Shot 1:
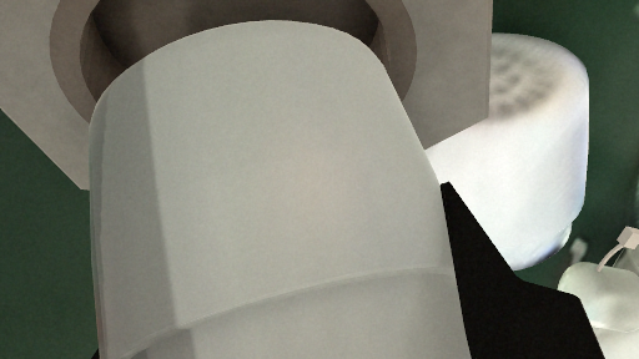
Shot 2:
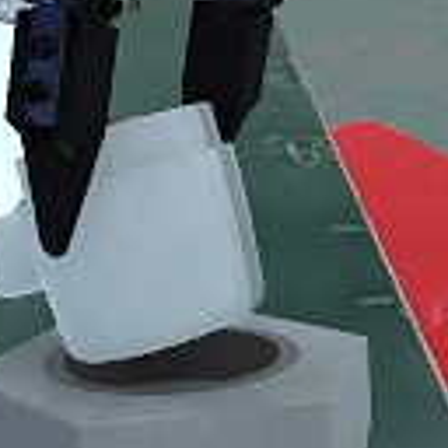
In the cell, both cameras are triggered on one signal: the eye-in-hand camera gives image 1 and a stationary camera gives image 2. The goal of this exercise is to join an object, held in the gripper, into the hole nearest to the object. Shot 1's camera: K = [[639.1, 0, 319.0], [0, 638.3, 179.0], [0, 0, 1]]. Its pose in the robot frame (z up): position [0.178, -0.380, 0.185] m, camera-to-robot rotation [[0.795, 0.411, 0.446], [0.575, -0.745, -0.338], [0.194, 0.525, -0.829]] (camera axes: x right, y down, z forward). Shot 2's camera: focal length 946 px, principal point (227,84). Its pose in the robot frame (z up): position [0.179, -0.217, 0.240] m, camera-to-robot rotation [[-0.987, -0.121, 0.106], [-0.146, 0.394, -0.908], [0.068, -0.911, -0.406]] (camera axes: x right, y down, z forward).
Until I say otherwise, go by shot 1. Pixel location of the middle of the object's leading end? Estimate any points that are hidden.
(240,103)
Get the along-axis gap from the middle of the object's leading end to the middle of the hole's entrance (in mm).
6.4
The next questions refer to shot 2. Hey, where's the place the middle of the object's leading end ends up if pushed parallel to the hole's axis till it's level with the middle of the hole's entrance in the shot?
(172,354)
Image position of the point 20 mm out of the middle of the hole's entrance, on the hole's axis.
(169,279)
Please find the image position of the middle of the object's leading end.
(171,330)
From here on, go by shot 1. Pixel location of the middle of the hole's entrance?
(239,77)
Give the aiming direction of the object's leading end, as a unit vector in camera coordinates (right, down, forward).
[-0.26, -0.89, 0.37]
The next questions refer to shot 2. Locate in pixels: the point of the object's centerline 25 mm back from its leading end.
(144,240)
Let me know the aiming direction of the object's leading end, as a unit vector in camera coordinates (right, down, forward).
[0.29, 0.96, -0.07]
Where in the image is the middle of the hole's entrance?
(172,354)
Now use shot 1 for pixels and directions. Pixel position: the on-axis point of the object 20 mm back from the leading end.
(264,200)
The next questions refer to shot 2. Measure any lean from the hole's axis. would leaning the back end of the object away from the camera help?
no
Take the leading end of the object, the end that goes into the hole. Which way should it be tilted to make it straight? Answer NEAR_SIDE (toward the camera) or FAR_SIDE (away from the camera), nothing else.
FAR_SIDE
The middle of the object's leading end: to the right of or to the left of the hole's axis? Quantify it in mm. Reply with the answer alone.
0.1 mm left
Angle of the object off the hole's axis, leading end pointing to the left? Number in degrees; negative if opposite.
-14
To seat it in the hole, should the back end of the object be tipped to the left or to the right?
right
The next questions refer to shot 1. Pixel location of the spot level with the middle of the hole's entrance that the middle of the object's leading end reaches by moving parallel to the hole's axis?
(239,77)
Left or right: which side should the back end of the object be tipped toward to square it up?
Left
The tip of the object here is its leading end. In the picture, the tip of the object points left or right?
left
